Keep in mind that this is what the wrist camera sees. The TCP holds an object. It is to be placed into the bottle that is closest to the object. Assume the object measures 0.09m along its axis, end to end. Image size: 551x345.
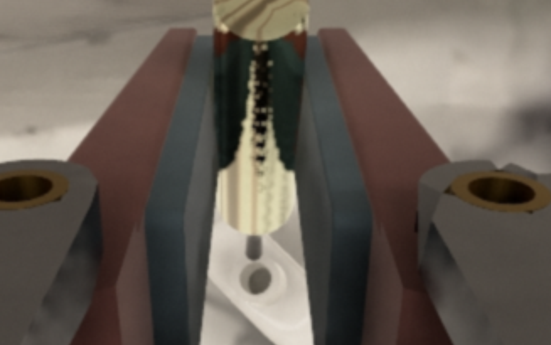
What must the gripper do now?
Swing the object's back end 11 degrees left and 9 degrees toward the bottom of the picture, pivoting on its leading end. Shift the object 5.9 mm toward the bottom of the picture. Then push it straight in.
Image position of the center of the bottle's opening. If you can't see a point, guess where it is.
(255, 278)
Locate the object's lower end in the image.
(253, 251)
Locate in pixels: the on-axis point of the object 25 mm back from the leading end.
(254, 213)
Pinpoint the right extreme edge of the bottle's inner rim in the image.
(271, 278)
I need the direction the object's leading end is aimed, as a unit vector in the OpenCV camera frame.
[0.00, 0.26, 0.97]
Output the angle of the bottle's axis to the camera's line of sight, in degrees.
12
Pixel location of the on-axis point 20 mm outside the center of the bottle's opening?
(237, 267)
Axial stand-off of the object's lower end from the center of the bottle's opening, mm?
Hard to tell when looking along the axis: roughly 0 to 15 mm. A look from the side would help.
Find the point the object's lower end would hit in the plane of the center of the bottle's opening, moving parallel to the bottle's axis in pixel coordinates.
(254, 252)
